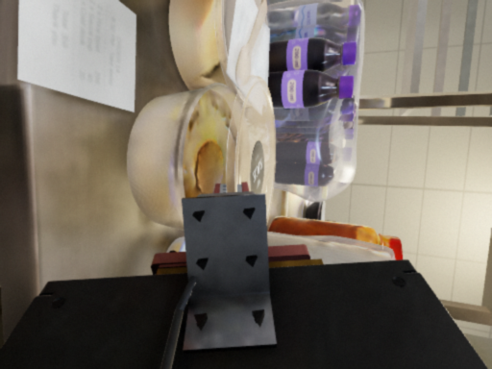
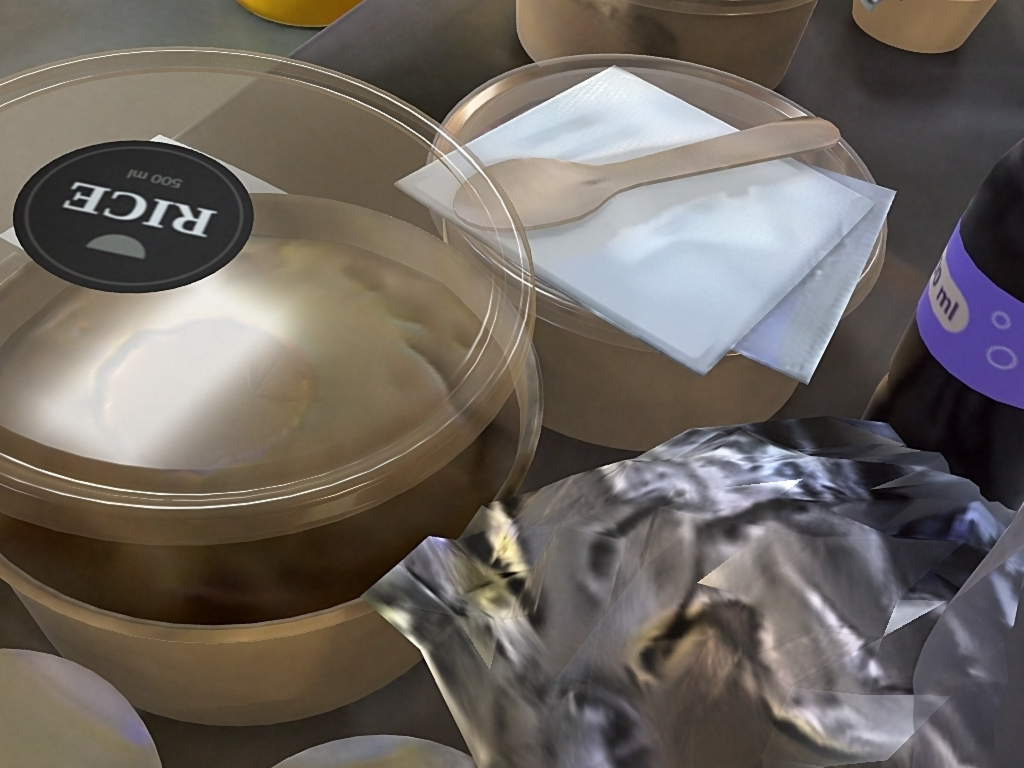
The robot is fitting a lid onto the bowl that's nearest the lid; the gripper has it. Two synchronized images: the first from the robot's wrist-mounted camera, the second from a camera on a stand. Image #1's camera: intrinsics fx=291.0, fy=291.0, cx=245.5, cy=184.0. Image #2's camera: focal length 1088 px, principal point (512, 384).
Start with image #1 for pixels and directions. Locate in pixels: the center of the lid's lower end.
(254, 165)

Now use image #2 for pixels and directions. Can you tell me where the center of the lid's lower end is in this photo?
(208, 258)

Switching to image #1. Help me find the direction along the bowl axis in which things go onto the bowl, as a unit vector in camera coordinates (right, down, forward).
[-0.93, -0.07, 0.35]

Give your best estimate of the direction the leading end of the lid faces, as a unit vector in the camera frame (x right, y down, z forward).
[-0.96, -0.06, 0.26]

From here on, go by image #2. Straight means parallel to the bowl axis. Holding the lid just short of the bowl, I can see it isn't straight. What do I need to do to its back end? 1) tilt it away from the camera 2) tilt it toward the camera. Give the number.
1

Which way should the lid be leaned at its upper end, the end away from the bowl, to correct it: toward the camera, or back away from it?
Back away from it

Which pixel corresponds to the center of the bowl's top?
(248, 372)

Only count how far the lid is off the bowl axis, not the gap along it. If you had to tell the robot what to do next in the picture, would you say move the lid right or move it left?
I'd say move it right.

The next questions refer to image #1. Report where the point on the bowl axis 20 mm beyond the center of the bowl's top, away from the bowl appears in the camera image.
(244, 164)

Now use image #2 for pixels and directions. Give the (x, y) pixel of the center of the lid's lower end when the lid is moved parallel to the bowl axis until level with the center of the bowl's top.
(222, 359)

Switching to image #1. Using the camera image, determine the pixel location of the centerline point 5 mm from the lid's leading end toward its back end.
(259, 165)

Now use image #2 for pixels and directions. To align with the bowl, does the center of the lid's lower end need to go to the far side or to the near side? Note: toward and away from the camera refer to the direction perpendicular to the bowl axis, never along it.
Near side

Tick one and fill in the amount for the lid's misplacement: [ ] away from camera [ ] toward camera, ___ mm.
Away from camera, 5.6 mm

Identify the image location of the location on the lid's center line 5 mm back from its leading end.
(207, 241)

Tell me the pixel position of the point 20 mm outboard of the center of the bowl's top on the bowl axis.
(241, 312)

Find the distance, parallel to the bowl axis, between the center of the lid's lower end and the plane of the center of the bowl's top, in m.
0.0324 m

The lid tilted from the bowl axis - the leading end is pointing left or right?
Left

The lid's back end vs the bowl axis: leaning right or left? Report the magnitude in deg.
Right, 4 degrees

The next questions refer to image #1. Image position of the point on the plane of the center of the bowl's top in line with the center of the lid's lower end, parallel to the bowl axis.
(220, 163)

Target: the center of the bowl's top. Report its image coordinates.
(224, 163)
